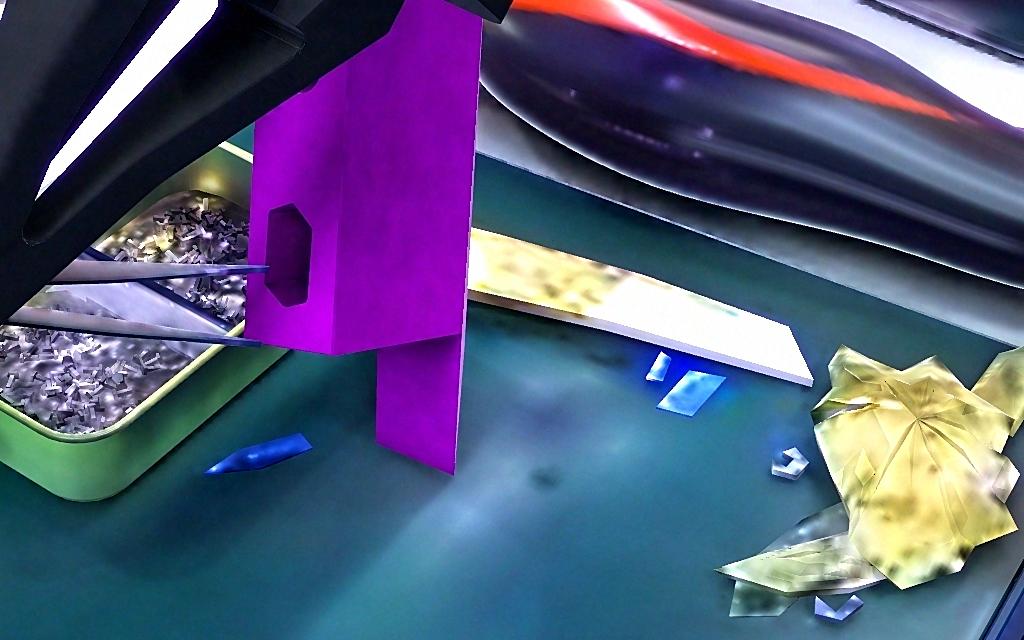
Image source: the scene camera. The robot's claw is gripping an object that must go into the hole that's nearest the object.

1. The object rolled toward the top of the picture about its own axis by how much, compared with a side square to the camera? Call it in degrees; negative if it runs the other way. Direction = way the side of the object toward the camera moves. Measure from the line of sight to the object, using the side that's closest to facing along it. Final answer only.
-2
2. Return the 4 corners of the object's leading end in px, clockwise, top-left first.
(264, 267), (269, 267), (263, 346), (258, 345)
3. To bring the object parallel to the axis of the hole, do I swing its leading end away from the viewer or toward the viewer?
toward
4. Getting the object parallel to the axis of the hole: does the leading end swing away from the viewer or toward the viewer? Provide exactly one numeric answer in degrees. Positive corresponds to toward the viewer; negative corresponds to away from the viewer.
5
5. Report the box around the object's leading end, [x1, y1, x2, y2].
[258, 267, 269, 346]
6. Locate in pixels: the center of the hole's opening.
(288, 255)
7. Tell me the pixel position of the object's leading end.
(264, 306)
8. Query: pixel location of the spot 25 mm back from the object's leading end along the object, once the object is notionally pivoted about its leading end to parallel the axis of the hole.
(175, 318)
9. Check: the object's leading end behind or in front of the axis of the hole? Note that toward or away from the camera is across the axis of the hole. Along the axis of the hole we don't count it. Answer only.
behind
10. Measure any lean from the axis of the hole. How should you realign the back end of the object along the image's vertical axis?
Tilt it down
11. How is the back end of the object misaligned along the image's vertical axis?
Tilted up
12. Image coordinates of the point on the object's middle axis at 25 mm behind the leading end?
(183, 302)
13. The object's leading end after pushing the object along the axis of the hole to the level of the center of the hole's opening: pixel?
(271, 305)
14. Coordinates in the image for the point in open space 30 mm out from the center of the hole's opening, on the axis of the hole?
(181, 266)
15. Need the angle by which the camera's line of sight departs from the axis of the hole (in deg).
36
